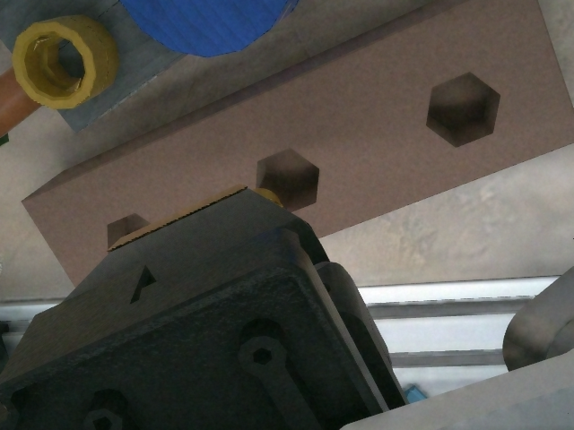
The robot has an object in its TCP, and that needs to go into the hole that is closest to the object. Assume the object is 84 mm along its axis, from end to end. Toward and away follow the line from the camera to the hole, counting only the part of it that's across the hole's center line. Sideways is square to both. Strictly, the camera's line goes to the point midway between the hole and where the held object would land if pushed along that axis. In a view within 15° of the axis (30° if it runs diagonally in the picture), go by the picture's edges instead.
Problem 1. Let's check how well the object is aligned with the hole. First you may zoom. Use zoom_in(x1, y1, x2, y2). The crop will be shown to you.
zoom_in(200, 100, 350, 250)
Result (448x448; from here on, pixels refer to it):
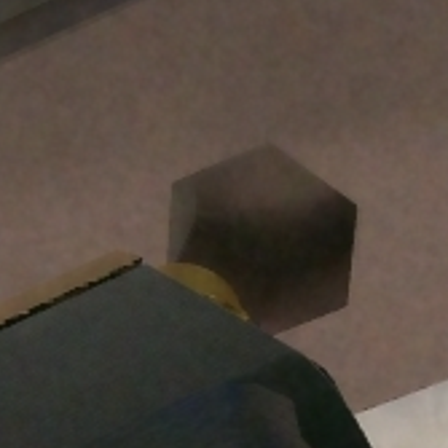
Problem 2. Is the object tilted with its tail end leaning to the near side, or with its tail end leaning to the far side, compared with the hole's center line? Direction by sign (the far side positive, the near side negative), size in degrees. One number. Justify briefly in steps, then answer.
If it were straight, the object would be seen about 24° from end-on
It's seen about 25° from end-on
Its tail end leans 25 - 24 = 1° to the far side, so its leading end points to the near side
So: 1
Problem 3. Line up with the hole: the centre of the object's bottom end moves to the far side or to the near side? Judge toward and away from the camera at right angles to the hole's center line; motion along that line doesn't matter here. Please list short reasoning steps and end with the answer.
Leading end at [180, 313], hole at [260, 244]
Gap along the axis ≈ 36.4 mm
Pushed straight in, it lands at [225, 216]
Its miss has a component of 12.6 px to the near side
Scale that way ≈ 6.86 px/mm
Offset = 12.6 / 6.86 = 1.8 mm
So: Far side
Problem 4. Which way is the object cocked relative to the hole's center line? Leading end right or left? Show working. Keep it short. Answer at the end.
Leading end at [180, 313]
10 mm back along its center line: [176, 350]
If it were straight, that would be at [166, 345]
The difference has a component of 11.5 px right
At about 8.7 px/mm, that's 11.5 / 8.7 = 1.3 mm
Its tail end leans asin(1.3 / 10) = 7° that way, so its leading end points left
So: Left
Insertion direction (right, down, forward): [0.13, -0.38, 0.92]
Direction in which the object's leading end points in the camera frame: [0.01, -0.43, 0.90]
